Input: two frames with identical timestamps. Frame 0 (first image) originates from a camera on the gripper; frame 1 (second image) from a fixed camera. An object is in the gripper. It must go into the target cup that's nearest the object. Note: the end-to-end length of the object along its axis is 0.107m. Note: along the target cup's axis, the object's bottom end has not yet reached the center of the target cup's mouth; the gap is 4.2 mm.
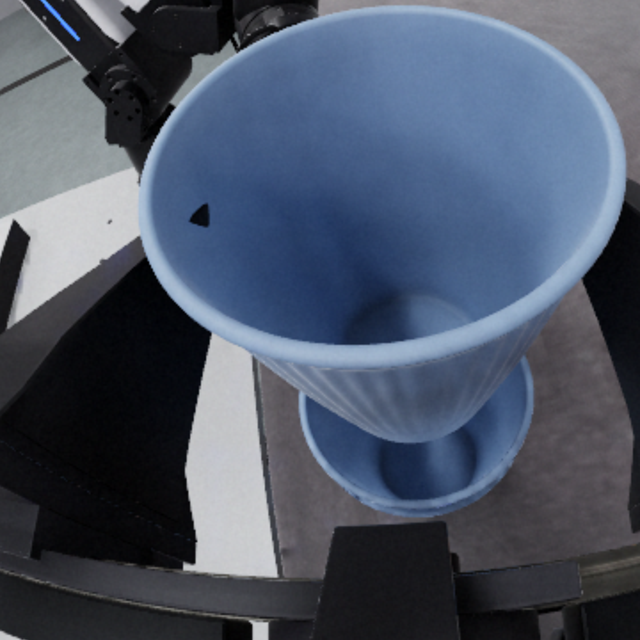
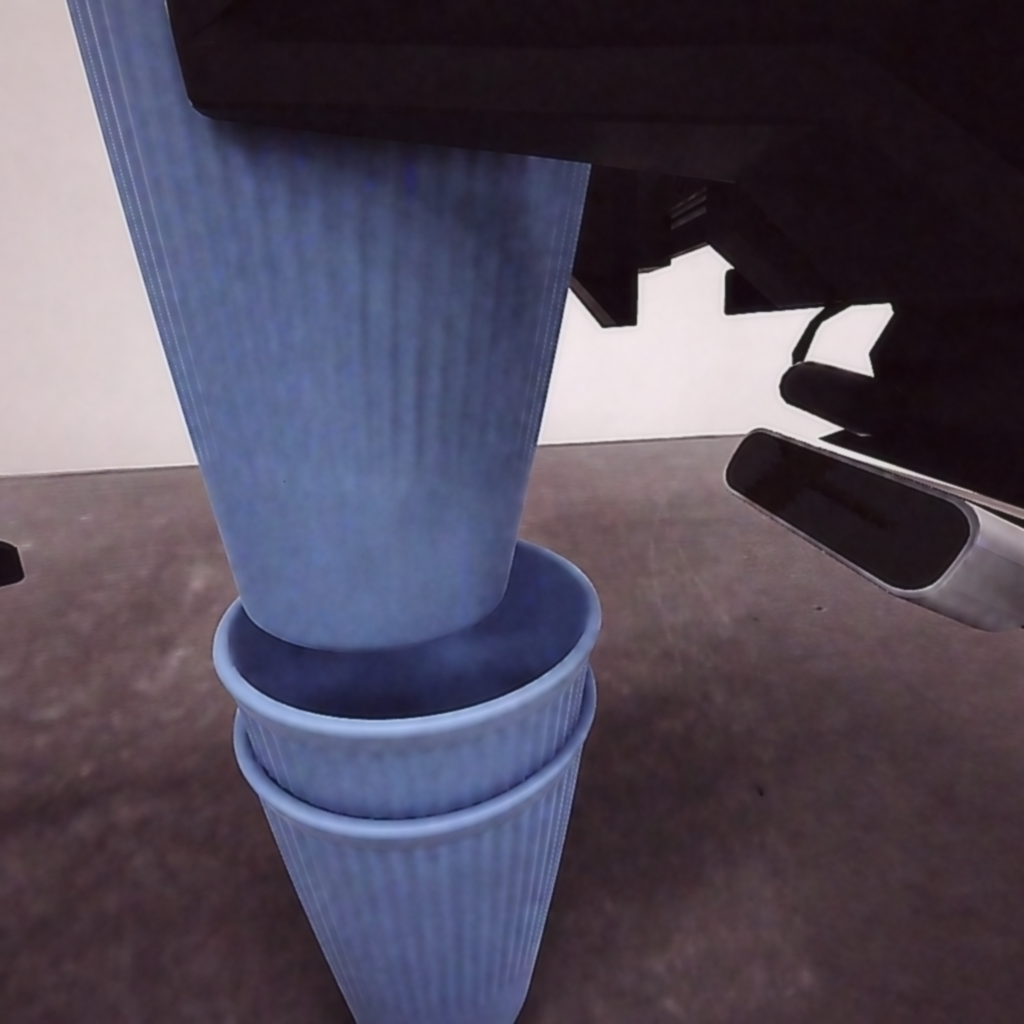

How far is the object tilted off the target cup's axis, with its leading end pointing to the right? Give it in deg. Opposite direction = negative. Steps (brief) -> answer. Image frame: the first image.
Leading end at [411, 364]
50 mm back along its center line: [399, 293]
If it were straight, that would be at [397, 284]
The difference has a component of 1.0 px to the right
At about 3.9 px/mm, that's 1.0 / 3.9 = 0.3 mm
Its rear end leans asin(0.3 / 50) = 0° that way
Answer: 0

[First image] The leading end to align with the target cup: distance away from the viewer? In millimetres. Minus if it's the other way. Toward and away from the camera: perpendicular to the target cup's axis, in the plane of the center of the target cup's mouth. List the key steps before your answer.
The first image: leading end at [411, 364], target cup at [414, 389]
The second image: leading end at [382, 581], target cup at [417, 596]
Let g be the gap along the axis, d the offset away from the first image's camera, and s the offset to the right in the first image
s ≈ 0.5 mm
In the first image it looks 8.6 mm out along the axis: 0.37 g + 0.93 d = 8.6
In the second image it looks 3.9 mm out along the axis: 0.87 g + 0.49 s = 3.9
Solving: g = 4.2 mm, d = 7.6 mm
Answer: -7.6

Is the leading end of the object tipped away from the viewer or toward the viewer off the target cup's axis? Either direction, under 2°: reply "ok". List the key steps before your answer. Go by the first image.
If it were straight, the object would be seen about 25° from end-on
It's seen about 21° from end-on
Its rear end leans 25 - 21 = 4° toward the viewer, so its leading end points away from the viewer
Answer: away
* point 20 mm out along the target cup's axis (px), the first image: [410, 366]
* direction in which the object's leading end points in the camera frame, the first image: [0.10, 0.50, 0.86]
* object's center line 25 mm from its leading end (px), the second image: [379, 473]
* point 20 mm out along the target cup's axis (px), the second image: [412, 514]
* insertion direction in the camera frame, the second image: [0.00, 0.94, 0.35]
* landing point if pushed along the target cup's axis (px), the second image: [383, 598]
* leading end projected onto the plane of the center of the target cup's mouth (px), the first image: [412, 369]

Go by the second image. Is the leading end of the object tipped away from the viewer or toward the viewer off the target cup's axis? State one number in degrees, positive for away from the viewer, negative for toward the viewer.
0
